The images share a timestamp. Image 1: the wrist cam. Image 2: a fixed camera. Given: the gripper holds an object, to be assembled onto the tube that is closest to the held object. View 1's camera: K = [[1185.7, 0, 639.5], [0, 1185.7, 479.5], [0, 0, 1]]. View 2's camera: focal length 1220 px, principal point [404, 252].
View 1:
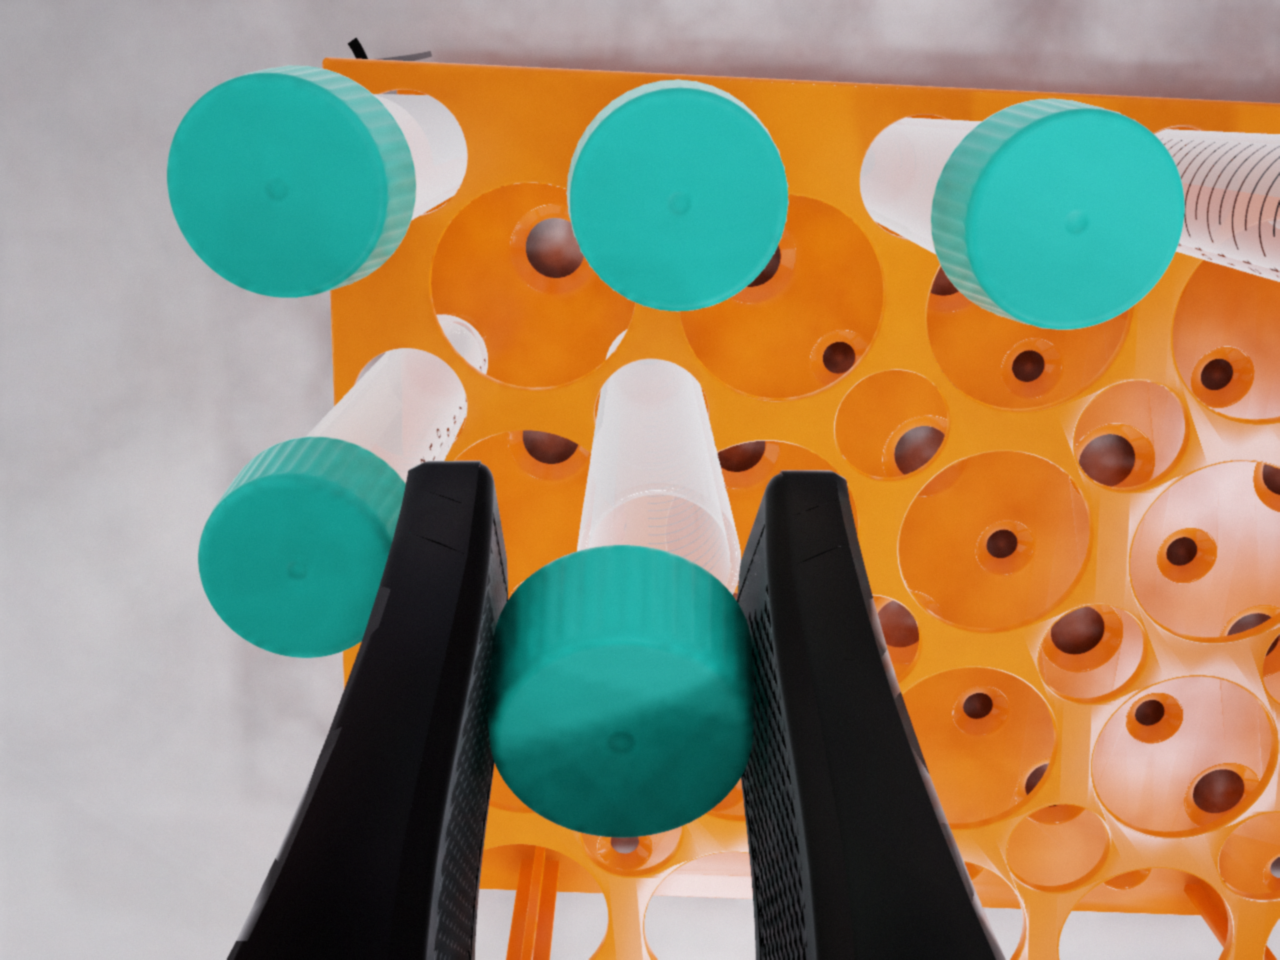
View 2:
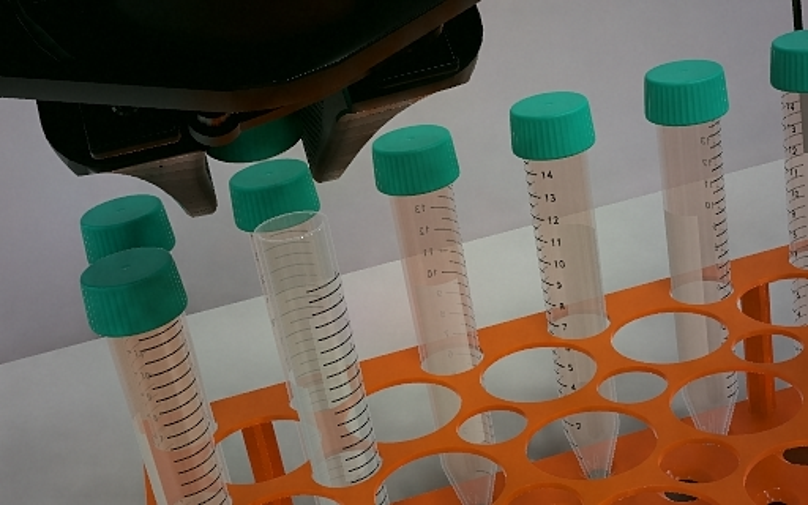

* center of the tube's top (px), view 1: [658, 562]
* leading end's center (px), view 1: [622, 652]
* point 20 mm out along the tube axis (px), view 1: [662, 651]
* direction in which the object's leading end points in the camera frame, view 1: [0.00, -0.48, 0.88]
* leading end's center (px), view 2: [253, 137]
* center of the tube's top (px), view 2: [290, 226]
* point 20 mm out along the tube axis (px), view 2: [270, 139]
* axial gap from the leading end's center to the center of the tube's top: 21.1 mm
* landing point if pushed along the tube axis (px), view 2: [275, 229]
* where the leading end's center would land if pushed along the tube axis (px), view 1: [625, 558]

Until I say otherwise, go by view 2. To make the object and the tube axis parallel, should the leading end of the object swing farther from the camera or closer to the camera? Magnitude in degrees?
closer, 11°
